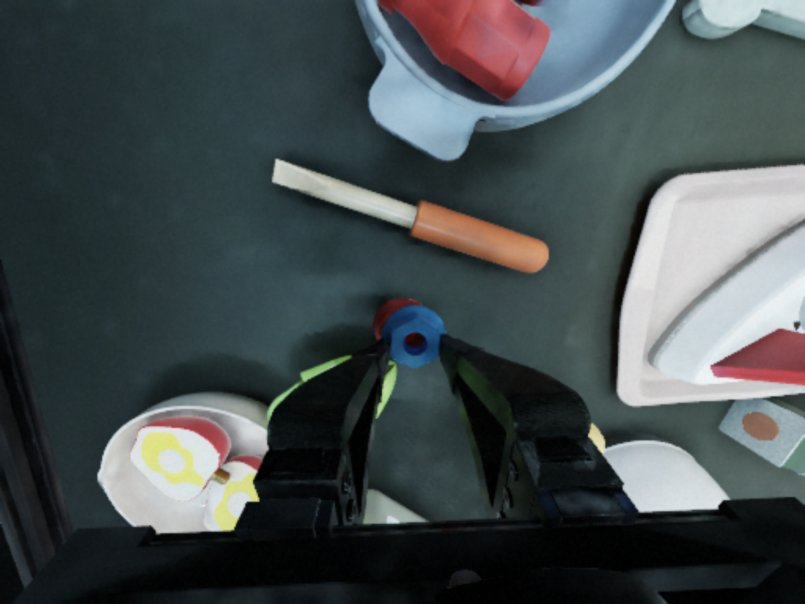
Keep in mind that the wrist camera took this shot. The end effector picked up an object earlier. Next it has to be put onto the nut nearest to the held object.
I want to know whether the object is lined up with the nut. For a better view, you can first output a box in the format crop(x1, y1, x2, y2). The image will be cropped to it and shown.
crop(340, 260, 500, 420)
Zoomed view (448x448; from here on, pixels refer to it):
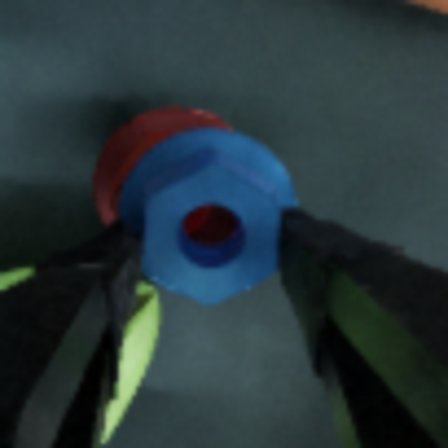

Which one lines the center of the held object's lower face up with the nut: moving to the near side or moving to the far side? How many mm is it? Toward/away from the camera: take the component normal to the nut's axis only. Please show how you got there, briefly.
Leading end at [207, 211], nut at [177, 208]
Gap along the axis ≈ 1.4 mm
Pushed straight on, it lands at [206, 209]
Its miss has a component of 6.3 px to the far side
Scale that way ≈ 4.69 px/mm
Offset = 6.3 / 4.69 = 1.3 mm
So: 1.3 mm to the near side

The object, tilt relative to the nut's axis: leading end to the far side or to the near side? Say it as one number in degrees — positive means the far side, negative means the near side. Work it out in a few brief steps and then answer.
If it were straight, the object would be seen about 24° from end-on
It's seen about 20° from end-on
Its back end leans 24 - 20 = 4° to the near side, so its leading end points to the far side
So: 4

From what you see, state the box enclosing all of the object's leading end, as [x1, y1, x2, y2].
[119, 126, 295, 293]

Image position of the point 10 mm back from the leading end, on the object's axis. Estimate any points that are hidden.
[210, 230]

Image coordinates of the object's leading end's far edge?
[221, 292]

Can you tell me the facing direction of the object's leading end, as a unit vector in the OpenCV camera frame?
[-0.01, -0.22, 0.98]

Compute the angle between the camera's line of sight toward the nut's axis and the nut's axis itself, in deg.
23

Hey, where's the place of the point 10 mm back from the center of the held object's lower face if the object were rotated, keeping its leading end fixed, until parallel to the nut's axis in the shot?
[212, 233]

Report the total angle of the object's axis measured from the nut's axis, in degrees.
4
